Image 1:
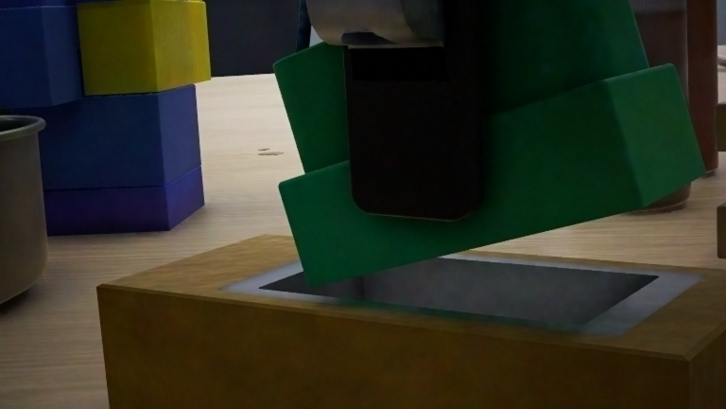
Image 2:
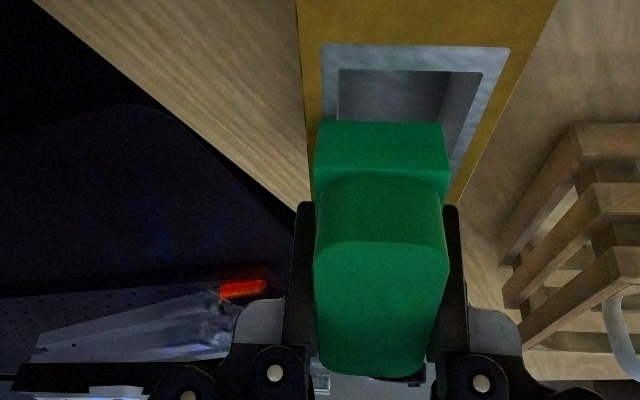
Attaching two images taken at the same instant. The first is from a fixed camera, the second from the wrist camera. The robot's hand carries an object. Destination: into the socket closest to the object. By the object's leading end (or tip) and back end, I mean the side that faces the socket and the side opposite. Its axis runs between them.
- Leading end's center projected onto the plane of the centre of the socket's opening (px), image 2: (373, 177)
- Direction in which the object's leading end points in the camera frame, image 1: [0.29, 0.96, 0.02]
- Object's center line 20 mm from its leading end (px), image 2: (373, 260)
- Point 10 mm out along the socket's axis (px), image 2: (394, 183)
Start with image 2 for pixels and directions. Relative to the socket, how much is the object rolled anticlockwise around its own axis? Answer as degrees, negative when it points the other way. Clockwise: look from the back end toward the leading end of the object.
1
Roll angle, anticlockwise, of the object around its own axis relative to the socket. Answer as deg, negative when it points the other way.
1
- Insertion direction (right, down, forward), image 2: [0.06, -0.87, 0.49]
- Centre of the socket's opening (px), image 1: (453, 282)
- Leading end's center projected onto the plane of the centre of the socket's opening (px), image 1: (504, 295)
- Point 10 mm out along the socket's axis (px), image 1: (450, 227)
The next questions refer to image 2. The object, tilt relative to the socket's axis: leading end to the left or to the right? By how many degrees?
1° left
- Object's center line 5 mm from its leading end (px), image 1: (493, 203)
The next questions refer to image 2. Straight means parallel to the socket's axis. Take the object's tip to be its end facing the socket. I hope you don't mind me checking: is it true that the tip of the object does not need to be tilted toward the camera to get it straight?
No
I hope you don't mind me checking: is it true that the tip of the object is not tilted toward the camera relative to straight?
Yes
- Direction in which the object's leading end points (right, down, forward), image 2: [0.08, -0.71, 0.70]
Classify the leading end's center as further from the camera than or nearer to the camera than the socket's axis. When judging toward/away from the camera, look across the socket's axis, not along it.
Further
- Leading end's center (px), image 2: (373, 207)
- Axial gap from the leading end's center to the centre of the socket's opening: 10.9 mm
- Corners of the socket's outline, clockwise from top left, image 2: (336, 68), (484, 72), (430, 209), (335, 205)
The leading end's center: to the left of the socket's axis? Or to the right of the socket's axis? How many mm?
6.0 mm left
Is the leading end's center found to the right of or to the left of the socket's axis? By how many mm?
6.0 mm left
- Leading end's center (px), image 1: (501, 232)
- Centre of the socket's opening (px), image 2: (393, 154)
